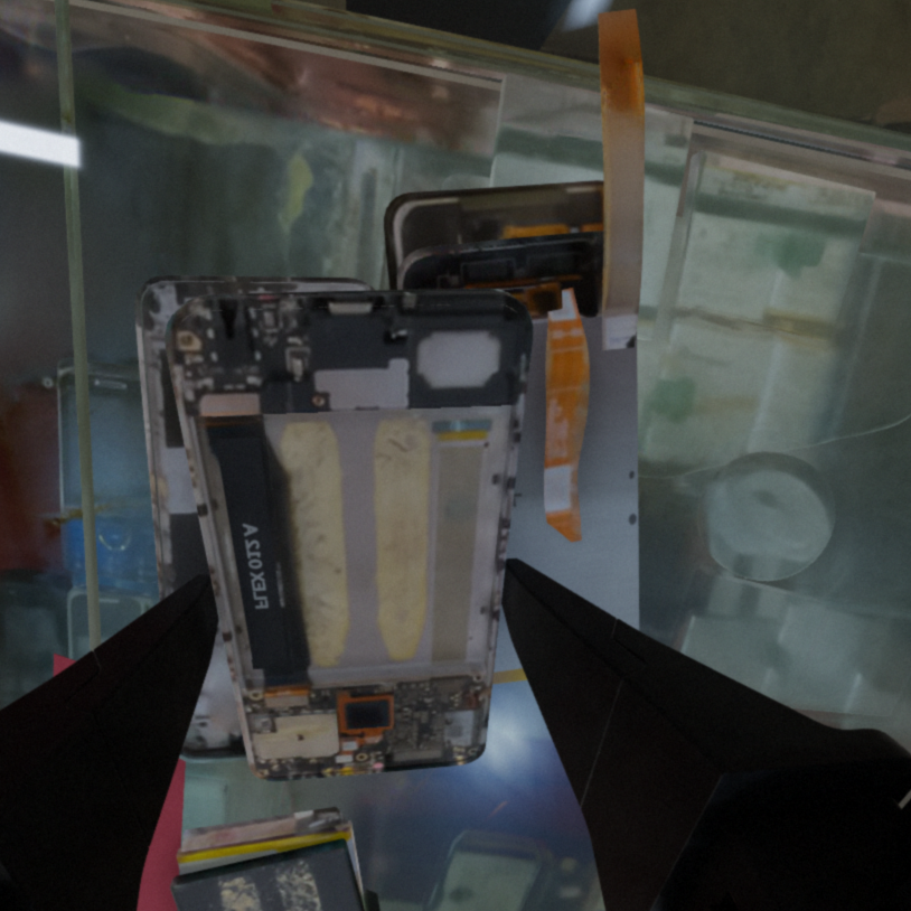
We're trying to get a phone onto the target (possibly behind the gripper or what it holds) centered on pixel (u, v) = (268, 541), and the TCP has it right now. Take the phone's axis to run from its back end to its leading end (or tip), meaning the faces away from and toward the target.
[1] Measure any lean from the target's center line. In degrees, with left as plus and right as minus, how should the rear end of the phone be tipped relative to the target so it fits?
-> +4.3°
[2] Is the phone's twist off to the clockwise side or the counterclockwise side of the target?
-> counterclockwise
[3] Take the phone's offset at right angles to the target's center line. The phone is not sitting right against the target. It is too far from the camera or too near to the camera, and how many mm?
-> Too near to the camera, by 7.2 mm.
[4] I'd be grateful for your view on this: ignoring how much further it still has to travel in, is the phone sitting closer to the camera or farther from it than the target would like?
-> closer
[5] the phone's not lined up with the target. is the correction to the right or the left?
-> to the left
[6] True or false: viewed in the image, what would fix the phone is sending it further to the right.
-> False
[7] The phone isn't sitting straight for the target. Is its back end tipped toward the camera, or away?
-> Away
